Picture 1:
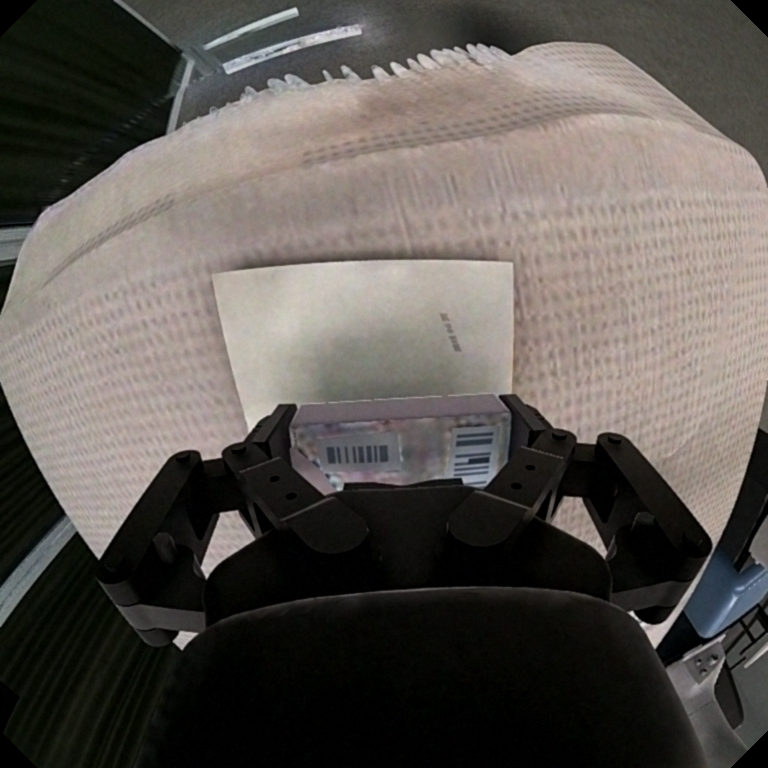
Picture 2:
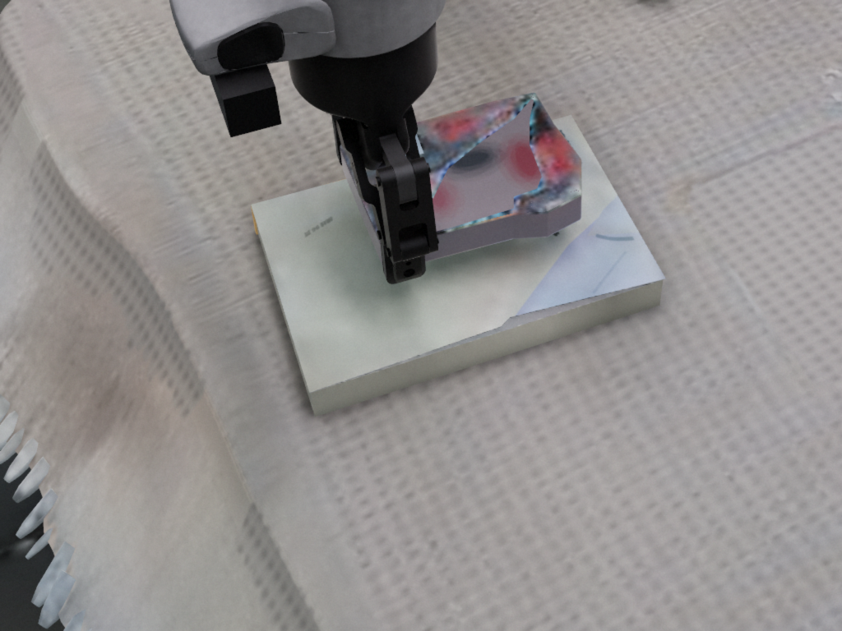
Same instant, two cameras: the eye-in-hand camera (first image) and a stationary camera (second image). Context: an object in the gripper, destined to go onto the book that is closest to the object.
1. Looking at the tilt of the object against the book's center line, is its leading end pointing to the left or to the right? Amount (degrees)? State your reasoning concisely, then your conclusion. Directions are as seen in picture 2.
Leading end at [468, 196]
20 mm back along its center line: [467, 172]
If it were straight, that would be at [468, 172]
The difference has a component of 1.0 px to the left
At about 1.81 px/mm, that's 1.0 / 1.81 = 0.6 mm
Its rear end leans asin(0.6 / 20) = 2° that way, so its leading end points to the right
Final answer: Right, 2°

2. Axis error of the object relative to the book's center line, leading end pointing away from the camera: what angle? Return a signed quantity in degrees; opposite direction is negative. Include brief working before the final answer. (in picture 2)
Leading end at [468, 196]
20 mm back along its center line: [467, 172]
If it were straight, that would be at [468, 172]
The difference has a component of 0.3 px further from the camera
At about 1.32 px/mm, that's 0.3 / 1.32 = 0.2 mm
Its rear end leans asin(0.2 / 20) = 1° that way, so its leading end points nearer to the camera
Final answer: -1

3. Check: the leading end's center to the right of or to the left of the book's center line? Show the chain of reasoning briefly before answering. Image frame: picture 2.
Leading end at [468, 196], book at [448, 244]
Gap along the axis ≈ 25.5 mm
Pushed straight on, it lands at [469, 226]
Its miss has a component of 21.5 px to the right
Scale that way ≈ 1.75 px/mm
Offset = 21.5 / 1.75 = 12.3 mm
Final answer: Right

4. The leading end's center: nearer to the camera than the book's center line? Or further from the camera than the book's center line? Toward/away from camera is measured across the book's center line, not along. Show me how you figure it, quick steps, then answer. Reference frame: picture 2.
Picture 2: leading end at [468, 196], book at [448, 244]
Picture 1: leading end at [396, 512], book at [378, 459]
Let g be the gap along the axis, d the offset away from picture 2's camera, and s the offset to the right in picture 2
s ≈ 12.3 mm
In picture 2 it looks 26.2 mm out along the axis: 0.65 g + 0.76 d - 0.01 s = 26.2
In picture 1 it looks 9.5 mm across the axis (right is positive): 0.97 d - 0.22 s = 9.5
Solving: g = 25.8 mm, d = 12.6 mm
Final answer: Further
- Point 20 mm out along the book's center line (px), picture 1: [377, 481]
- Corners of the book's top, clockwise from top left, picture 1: [212, 275], [513, 247], [491, 571], [293, 582]
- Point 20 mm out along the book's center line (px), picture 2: [447, 220]
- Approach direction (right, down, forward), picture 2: [0.03, 0.62, 0.78]
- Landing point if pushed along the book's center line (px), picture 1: [394, 482]

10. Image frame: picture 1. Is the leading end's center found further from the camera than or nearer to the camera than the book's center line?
Further

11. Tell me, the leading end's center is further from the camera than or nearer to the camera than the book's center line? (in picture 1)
Further
